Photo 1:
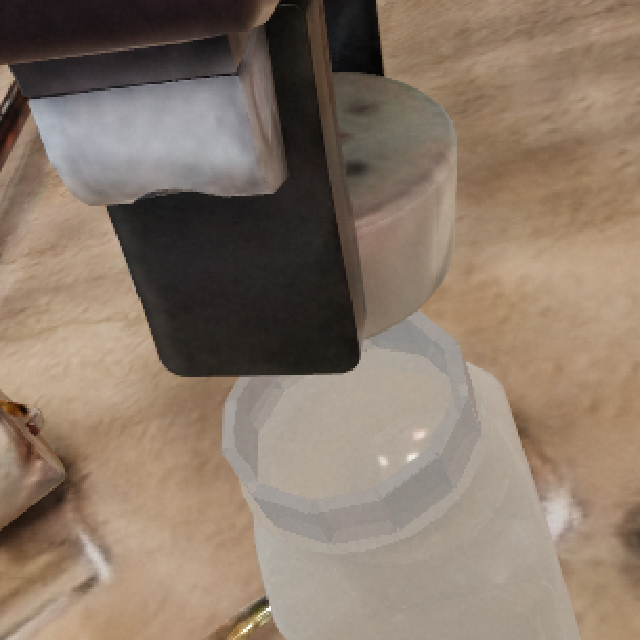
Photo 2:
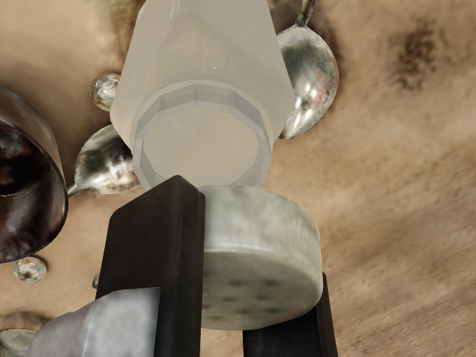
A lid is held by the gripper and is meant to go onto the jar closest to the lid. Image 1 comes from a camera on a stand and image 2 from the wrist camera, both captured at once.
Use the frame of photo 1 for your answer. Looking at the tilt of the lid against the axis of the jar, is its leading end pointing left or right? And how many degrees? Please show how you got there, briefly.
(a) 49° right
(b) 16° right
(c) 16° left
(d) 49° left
Leading end at (293, 254)
10 mm back along its center line: (284, 186)
If it were straight, that would be at (264, 196)
The difference has a component of 22.5 px right
At about 8.36 px/mm, that's 22.5 / 8.36 = 2.7 mm
Its tail end leans asin(2.7 / 10) = 16° that way, so its leading end points left
Answer: c
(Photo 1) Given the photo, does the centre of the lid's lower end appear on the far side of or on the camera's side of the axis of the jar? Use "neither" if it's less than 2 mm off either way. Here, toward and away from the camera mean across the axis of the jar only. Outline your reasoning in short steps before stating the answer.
Photo 1: leading end at (293, 254), jar at (336, 398)
Photo 2: leading end at (230, 233), jar at (202, 162)
Let g be the gap along the axis, d the offset away from photo 1's camera, and s the offset to the right in photo 1
s ≈ 3.7 mm
In photo 1 it looks 18.9 mm out along the axis: 0.66 g + 0.75 d - 0.02 s = 18.9
In photo 2 it looks 6.5 mm across the axis (right is positive): 0.93 d - 0.37 s = 6.5
Solving: g = 19.1 mm, d = 8.5 mm
Answer: Far side
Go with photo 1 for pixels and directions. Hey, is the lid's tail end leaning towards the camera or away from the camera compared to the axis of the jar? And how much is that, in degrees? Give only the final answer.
Away, 2°
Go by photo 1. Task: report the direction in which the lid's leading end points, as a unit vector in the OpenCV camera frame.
[0.16, 0.73, 0.67]
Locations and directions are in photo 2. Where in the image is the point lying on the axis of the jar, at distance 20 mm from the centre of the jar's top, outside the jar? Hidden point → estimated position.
(202, 215)
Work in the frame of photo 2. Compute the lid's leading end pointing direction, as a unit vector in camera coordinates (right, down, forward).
[0.04, -0.79, 0.61]
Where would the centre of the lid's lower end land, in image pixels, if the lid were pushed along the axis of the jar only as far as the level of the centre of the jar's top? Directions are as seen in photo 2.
(227, 183)
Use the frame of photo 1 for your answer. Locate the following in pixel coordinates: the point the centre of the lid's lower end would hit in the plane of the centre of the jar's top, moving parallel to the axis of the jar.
(339, 347)
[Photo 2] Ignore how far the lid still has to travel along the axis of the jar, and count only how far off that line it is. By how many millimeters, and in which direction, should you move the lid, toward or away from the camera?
6.8 mm toward the camera
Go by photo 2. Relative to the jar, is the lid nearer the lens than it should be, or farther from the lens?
Farther
